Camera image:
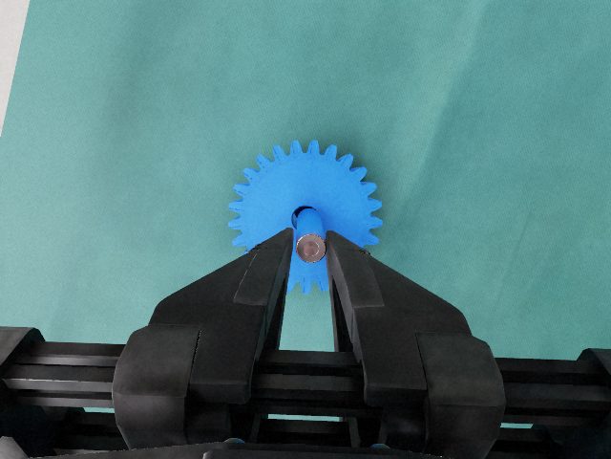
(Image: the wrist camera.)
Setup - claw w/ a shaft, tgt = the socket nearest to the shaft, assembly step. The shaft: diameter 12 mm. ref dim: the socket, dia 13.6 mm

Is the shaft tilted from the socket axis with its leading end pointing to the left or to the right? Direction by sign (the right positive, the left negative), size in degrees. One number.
0

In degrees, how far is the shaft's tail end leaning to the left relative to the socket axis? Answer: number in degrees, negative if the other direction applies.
0

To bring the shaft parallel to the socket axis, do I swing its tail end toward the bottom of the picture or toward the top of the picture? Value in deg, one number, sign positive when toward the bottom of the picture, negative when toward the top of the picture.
-6

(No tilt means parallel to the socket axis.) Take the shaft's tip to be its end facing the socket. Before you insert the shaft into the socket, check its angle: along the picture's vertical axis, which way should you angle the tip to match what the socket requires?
Down
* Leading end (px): (308, 219)
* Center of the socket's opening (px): (305, 219)
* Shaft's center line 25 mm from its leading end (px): (309, 232)
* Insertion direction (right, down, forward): [-0.01, -0.15, 0.99]
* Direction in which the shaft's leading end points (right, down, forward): [-0.01, -0.24, 0.97]

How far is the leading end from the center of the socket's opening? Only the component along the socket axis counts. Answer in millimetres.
Hard to tell from nearly end-on: about 0 to 13 mm. A look from the side would settle it.
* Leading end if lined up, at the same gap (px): (305, 220)
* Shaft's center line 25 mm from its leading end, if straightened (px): (310, 226)
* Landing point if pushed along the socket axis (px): (308, 219)
